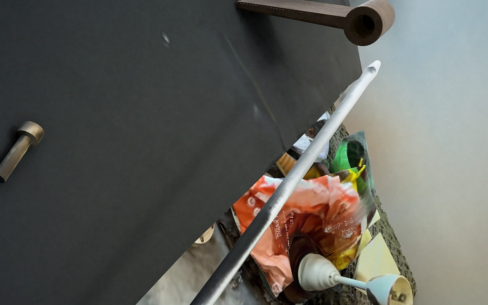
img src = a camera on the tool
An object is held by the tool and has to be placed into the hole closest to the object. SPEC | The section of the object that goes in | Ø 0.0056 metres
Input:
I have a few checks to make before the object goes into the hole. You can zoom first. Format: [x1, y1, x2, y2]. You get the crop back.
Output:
[310, 0, 450, 140]
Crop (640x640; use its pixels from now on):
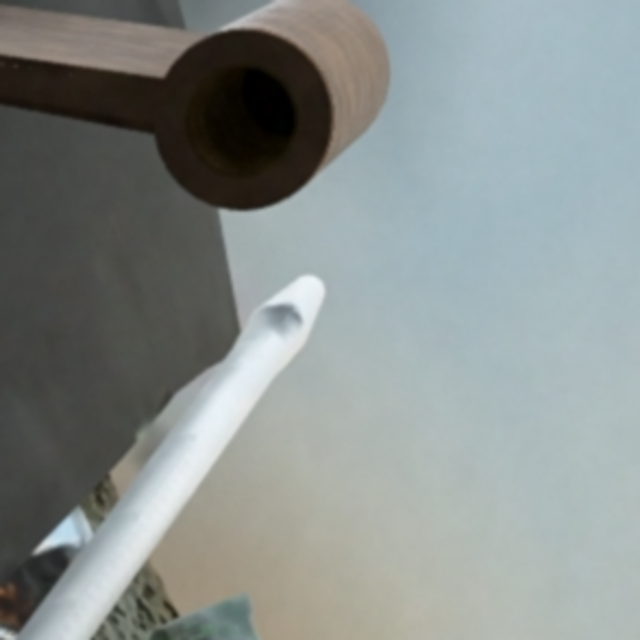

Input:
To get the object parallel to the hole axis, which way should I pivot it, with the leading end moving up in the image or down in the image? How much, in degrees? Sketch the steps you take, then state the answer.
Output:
Leading end at (308, 290)
50 mm back along its center line: (153, 507)
If it were straight, that would be at (202, 408)
The difference has a component of 105.7 px down in the image
At about 12.37 px/mm, that's 105.7 / 12.37 = 8.5 mm
Its rear end leans asin(8.5 / 50) = 10° that way, so its leading end points up in the image
Answer: 10° down

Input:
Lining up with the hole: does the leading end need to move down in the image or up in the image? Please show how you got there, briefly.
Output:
Leading end at (308, 290), hole at (241, 120)
Gap along the axis ≈ 23.3 mm
Pushed straight in, it lands at (346, 248)
Its miss has a component of 121.1 px down in the image
Scale that way ≈ 9.92 px/mm
Offset = 121.1 / 9.92 = 12.2 mm
Answer: up

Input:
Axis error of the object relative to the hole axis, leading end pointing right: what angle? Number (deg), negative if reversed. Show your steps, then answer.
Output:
Leading end at (308, 290)
50 mm back along its center line: (153, 507)
If it were straight, that would be at (202, 408)
The difference has a component of 44.4 px left
At about 12.68 px/mm, that's 44.4 / 12.68 = 3.5 mm
Its rear end leans asin(3.5 / 50) = 4° that way, so its leading end points right
Answer: 4
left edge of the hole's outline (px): (189, 118)
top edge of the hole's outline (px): (245, 67)
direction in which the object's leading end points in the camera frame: [0.42, -0.46, 0.78]
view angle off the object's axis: 24°
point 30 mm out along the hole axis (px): (180, 162)
